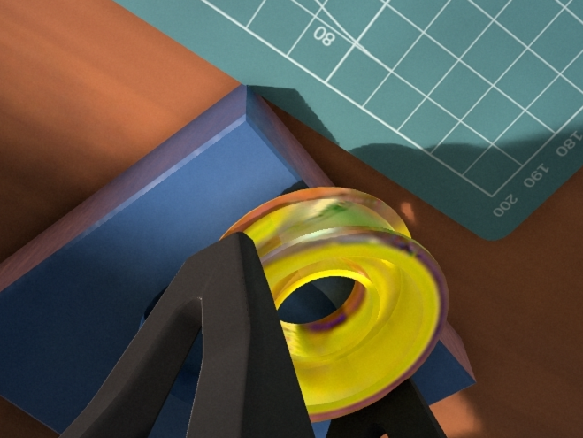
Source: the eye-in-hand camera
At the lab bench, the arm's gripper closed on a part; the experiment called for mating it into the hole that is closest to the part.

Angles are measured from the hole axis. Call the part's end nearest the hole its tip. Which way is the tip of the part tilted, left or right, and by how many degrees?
Left, 13 degrees

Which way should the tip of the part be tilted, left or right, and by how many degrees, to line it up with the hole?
Right, 13 degrees

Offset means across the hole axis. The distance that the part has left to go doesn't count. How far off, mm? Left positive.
-16 mm

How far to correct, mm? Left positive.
16 mm

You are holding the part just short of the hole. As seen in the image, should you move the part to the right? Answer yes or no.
No

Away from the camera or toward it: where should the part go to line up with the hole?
Away from it
